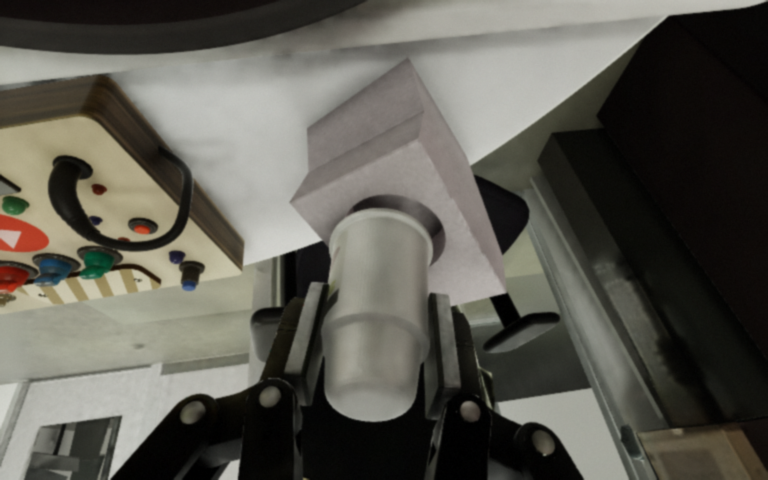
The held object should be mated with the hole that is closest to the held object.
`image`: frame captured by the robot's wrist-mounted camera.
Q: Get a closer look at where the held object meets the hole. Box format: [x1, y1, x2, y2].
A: [200, 160, 510, 470]
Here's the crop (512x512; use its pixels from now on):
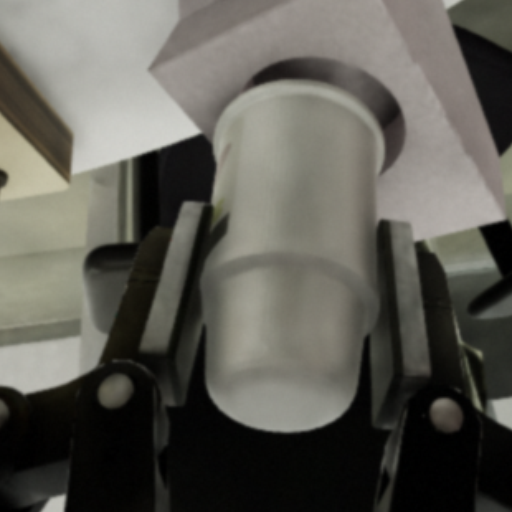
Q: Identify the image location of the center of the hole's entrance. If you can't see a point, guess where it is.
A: (318, 129)
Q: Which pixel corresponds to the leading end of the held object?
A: (299, 147)
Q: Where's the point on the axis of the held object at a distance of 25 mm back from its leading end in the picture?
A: (293, 216)
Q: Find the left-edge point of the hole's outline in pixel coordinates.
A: (235, 108)
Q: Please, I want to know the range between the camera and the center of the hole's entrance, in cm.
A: 16.4 cm
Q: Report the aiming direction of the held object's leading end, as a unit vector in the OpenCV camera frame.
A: [0.04, -0.64, 0.77]
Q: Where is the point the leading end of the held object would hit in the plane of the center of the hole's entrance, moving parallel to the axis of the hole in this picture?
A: (302, 133)
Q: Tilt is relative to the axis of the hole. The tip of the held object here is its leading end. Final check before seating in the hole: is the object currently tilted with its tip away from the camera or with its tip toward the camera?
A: It is tilted with its tip 2° away from the camera.
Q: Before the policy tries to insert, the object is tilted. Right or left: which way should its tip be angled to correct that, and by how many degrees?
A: Right, 7 degrees
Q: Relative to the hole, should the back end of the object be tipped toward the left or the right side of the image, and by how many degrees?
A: Toward the left side, 7 degrees
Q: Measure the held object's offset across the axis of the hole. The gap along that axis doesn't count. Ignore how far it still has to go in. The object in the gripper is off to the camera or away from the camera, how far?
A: Away from the camera, 3 mm.
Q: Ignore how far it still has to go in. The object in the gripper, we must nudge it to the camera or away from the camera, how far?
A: To the camera, 3 mm.
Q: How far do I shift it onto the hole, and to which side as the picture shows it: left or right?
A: 4 mm to the right
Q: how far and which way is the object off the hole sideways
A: 4 mm left
